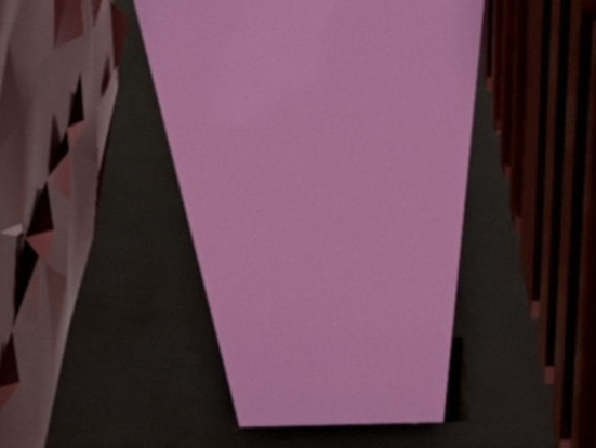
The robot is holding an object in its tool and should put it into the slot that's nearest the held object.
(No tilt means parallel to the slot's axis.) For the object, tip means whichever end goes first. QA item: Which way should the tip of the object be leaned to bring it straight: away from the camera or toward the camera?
The tip should be leaned 5° toward the camera.
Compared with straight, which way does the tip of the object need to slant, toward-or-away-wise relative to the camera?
Toward the camera
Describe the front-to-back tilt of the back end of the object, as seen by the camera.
Leaning toward the camera
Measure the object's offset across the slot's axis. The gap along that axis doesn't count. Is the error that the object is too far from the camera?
No
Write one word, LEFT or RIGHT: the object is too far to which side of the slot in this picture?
LEFT
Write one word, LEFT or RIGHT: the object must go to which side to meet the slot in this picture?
RIGHT
